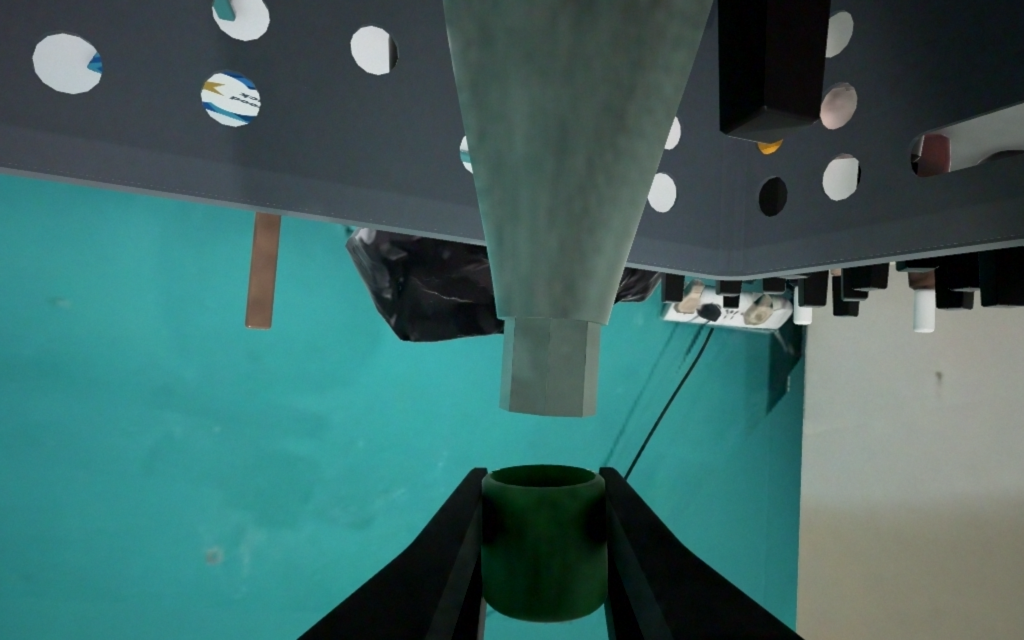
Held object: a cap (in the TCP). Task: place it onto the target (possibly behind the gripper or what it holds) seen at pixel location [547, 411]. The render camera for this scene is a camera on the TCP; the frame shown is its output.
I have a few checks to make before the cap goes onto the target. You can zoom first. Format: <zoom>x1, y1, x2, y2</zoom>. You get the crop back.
<zoom>420, 370, 690, 640</zoom>
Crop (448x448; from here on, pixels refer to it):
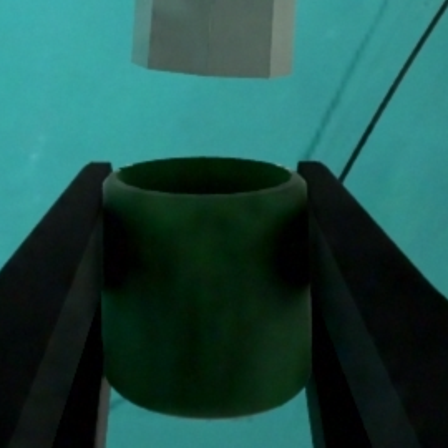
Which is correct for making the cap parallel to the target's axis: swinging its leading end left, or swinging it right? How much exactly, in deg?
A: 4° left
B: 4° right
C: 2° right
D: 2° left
B
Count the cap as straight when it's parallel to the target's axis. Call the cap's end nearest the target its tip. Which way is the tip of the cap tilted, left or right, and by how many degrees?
Left, 4 degrees
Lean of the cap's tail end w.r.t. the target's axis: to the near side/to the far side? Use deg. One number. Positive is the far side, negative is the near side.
1
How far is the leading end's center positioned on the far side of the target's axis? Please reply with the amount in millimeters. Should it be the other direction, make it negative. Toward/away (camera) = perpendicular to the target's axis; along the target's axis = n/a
-0.6
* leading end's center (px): [203, 173]
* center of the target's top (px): [210, 68]
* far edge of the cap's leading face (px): [204, 153]
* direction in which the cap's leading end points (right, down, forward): [-0.01, -1.00, 0.06]
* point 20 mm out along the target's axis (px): [199, 249]
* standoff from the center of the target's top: 11.5 mm
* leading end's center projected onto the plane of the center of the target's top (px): [210, 69]
